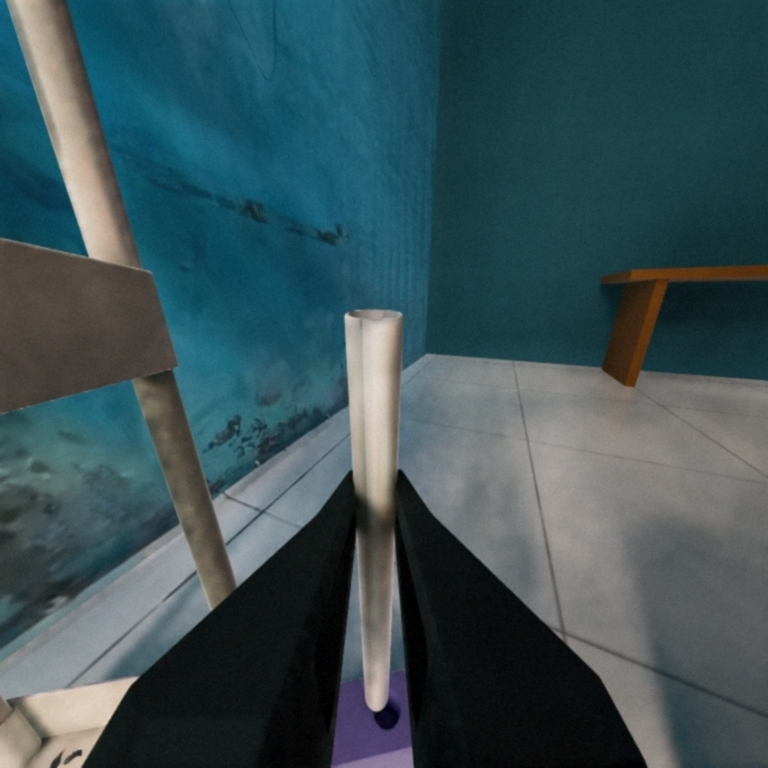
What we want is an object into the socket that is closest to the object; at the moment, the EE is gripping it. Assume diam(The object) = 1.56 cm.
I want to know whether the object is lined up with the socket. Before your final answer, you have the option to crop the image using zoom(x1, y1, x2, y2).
zoom(300, 618, 450, 768)
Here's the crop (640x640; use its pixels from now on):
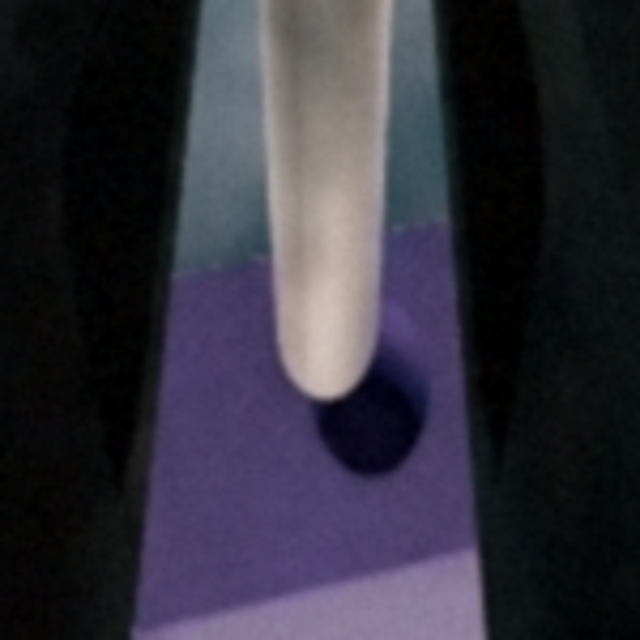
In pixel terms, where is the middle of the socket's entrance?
[370, 381]
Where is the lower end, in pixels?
[327, 320]
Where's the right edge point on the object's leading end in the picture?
[377, 319]
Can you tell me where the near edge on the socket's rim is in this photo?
[372, 477]
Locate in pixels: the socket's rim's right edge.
[430, 379]
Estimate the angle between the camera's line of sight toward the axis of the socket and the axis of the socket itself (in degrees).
20.4
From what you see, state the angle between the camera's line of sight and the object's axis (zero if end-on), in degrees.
15.2
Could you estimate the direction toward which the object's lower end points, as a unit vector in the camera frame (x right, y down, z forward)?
[-0.01, 0.91, 0.42]
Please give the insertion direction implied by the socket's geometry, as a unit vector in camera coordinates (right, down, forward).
[0.00, 0.95, 0.31]
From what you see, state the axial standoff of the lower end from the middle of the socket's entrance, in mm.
25
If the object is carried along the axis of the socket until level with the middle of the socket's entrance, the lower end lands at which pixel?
[329, 408]
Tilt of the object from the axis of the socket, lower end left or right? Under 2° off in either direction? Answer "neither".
neither
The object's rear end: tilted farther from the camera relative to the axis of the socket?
No
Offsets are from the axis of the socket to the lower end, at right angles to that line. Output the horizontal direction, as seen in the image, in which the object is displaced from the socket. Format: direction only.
left
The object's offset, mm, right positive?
-7 mm
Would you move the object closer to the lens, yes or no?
No
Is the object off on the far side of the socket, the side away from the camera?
No
